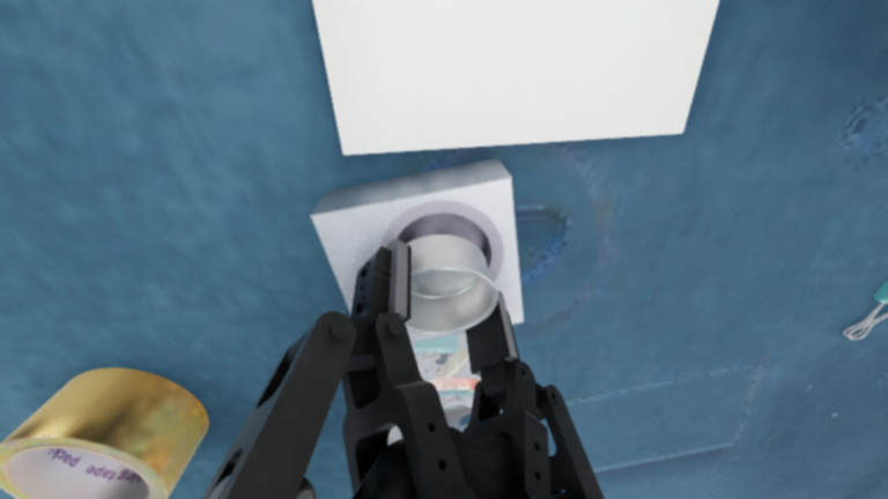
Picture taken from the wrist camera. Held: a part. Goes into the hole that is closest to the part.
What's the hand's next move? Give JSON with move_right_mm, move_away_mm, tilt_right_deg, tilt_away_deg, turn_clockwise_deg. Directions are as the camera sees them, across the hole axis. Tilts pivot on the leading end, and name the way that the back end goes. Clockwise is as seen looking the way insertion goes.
{"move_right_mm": 2.6, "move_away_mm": -0.8, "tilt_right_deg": -1, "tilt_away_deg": -18, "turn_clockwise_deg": 0}
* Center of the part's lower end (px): (437, 268)
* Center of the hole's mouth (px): (442, 258)
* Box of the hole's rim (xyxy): [392, 212, 491, 298]
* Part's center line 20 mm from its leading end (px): (440, 302)
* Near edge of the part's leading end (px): (434, 233)
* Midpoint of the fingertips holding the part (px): (440, 283)
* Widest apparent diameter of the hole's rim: 99 px
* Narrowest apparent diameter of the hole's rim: 86 px
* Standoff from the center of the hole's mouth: 7.2 mm
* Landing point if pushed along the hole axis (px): (437, 260)
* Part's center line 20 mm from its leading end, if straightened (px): (439, 292)
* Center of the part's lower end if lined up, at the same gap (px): (442, 266)
